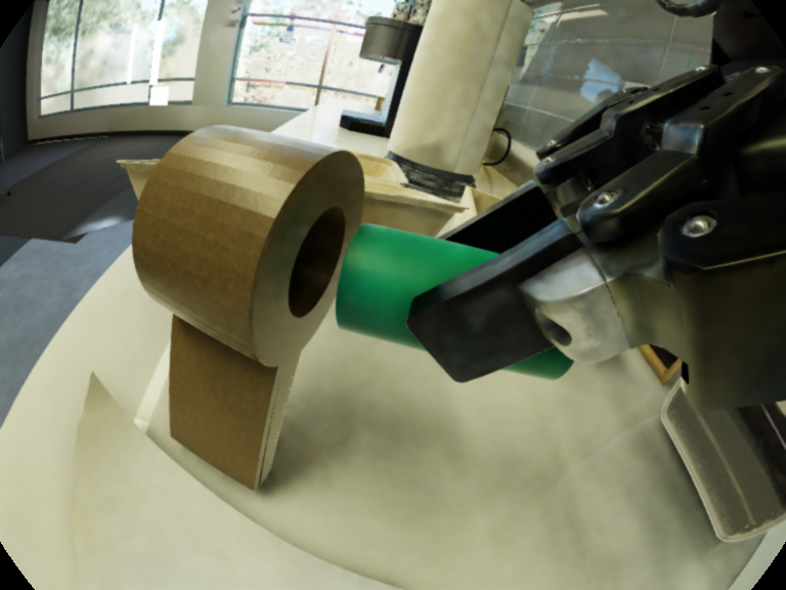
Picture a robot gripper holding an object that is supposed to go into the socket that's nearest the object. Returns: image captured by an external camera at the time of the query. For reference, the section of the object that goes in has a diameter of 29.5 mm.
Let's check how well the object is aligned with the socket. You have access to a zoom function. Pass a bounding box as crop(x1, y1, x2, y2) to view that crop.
crop(280, 180, 460, 360)
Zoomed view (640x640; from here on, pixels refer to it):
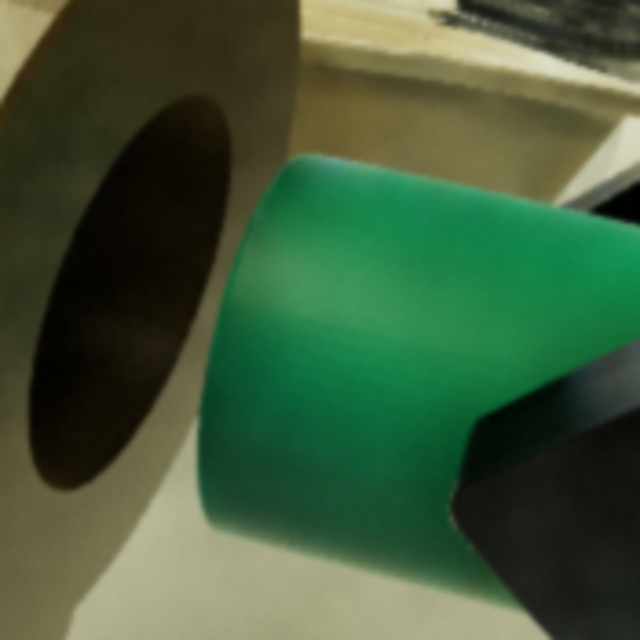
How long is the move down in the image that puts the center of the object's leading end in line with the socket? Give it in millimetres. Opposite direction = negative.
0
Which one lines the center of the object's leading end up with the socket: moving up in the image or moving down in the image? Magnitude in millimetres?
0 mm
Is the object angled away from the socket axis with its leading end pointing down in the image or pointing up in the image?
down
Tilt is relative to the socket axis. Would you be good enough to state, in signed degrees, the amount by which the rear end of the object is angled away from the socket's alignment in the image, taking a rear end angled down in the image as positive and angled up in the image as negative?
-7.5°
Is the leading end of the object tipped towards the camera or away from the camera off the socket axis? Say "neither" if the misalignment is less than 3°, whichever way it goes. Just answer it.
neither
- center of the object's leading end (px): (264, 343)
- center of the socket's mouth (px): (139, 296)
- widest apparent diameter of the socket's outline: 420 px
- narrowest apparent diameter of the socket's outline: 144 px
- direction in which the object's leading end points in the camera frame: [-0.97, -0.24, 0.11]
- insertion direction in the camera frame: [-0.93, -0.36, 0.09]
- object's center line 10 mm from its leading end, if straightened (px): (387, 391)
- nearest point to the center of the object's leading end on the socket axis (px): (264, 344)
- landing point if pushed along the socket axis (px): (139, 295)
